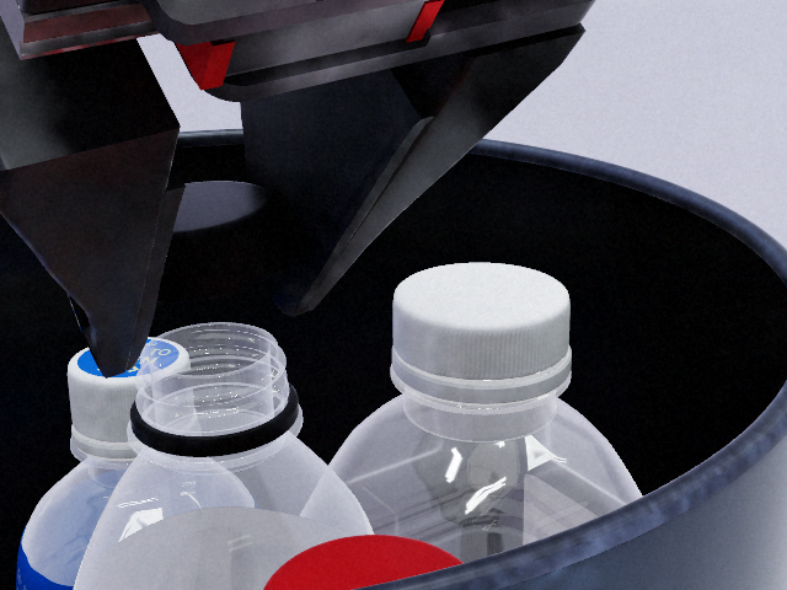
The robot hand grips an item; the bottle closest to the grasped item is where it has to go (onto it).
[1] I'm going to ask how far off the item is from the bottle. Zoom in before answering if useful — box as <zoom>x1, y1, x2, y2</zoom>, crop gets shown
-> <zoom>70, 200, 330, 460</zoom>
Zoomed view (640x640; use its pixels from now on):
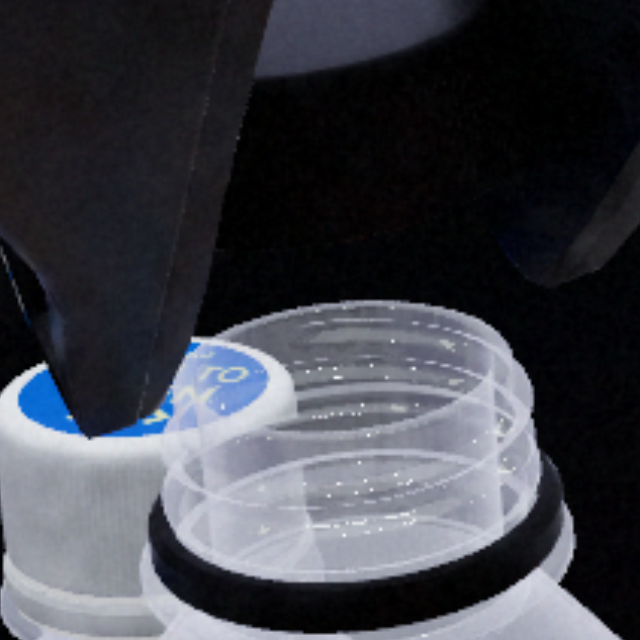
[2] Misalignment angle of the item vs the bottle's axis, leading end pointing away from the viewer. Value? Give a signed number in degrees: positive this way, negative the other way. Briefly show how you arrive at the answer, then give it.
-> Leading end at (318, 166)
10 mm back along its center line: (297, 33)
If it were straight, that would be at (306, 31)
The difference has a component of 0.7 px toward the viewer
At about 4.19 px/mm, that's 0.7 / 4.19 = 0.2 mm
Its back end leans asin(0.2 / 10) = 1° that way, so its leading end points away from the viewer
So: 1
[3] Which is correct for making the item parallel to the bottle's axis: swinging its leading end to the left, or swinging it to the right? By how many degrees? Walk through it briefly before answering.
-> Leading end at (318, 166)
10 mm back along its center line: (297, 33)
If it were straight, that would be at (306, 31)
The difference has a component of 9.6 px to the left
At about 14.54 px/mm, that's 9.6 / 14.54 = 0.7 mm
Its back end leans asin(0.7 / 10) = 4° that way, so its leading end points to the right
So: 4° left
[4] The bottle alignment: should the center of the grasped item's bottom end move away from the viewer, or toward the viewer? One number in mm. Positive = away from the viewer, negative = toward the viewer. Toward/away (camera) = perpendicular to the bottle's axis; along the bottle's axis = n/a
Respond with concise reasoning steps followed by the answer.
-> Leading end at (318, 166), bottle at (343, 364)
Gap along the axis ≈ 15.7 mm
Pushed straight on, it lands at (336, 366)
Its miss has a component of 0.9 px toward the viewer
Scale that way ≈ 5.52 px/mm
Offset = 0.9 / 5.52 = 0.2 mm
So: 0.2
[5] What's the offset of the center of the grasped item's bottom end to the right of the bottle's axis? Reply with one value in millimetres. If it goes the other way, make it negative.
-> -0.5
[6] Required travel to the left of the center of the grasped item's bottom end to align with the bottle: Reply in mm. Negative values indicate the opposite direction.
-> -0.5
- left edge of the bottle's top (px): (170, 381)
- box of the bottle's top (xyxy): [172, 299, 511, 439]
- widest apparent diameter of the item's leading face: 429 px
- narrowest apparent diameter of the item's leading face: 150 px
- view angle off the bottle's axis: 66°
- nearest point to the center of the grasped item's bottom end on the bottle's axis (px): (325, 164)
